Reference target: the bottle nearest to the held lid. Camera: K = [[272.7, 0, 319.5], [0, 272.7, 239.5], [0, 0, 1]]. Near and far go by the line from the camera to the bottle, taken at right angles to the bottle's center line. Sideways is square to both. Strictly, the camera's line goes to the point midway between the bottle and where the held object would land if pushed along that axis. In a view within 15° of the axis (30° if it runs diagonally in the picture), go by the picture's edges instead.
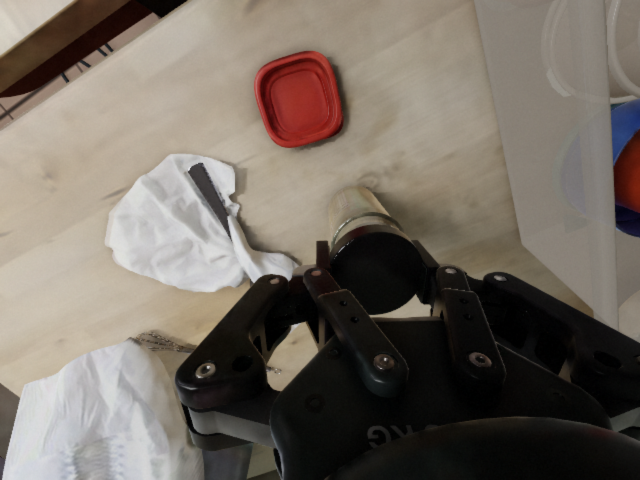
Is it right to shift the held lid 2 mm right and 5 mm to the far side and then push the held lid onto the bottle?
Yes. It's already straight, so go ahead.
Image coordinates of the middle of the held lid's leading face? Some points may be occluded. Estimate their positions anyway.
(372, 266)
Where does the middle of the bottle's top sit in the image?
(371, 255)
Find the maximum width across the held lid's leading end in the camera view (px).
91 px
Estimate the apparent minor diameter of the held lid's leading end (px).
78 px
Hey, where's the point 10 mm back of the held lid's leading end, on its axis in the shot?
(375, 275)
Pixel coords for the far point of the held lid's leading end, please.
(385, 300)
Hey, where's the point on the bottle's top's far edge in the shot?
(382, 283)
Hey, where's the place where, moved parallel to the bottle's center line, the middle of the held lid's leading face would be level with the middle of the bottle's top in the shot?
(366, 250)
